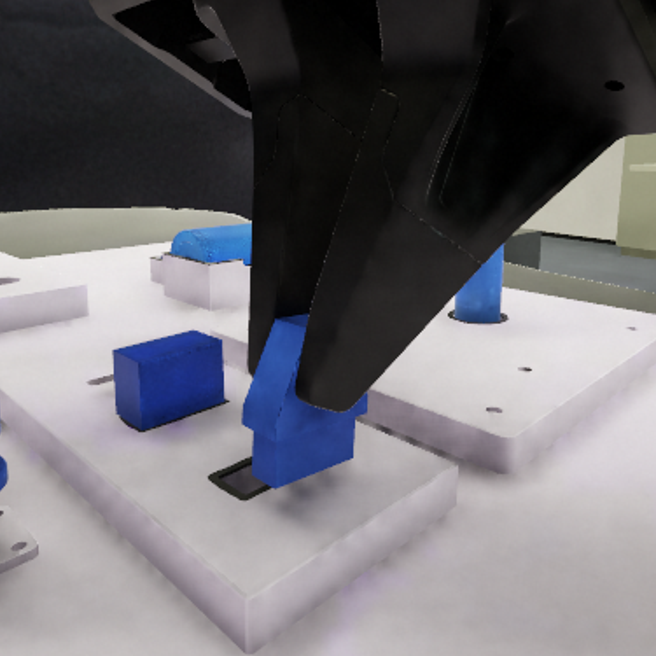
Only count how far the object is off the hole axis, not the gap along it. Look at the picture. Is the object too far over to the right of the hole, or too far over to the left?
right
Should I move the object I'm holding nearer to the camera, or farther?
I should move it farther.
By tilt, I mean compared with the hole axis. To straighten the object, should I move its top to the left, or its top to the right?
Top to the left
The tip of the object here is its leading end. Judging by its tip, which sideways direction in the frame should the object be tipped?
Right
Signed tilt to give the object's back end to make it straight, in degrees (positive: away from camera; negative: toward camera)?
-4°
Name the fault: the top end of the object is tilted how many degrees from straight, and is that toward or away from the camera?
4 degrees away from the camera
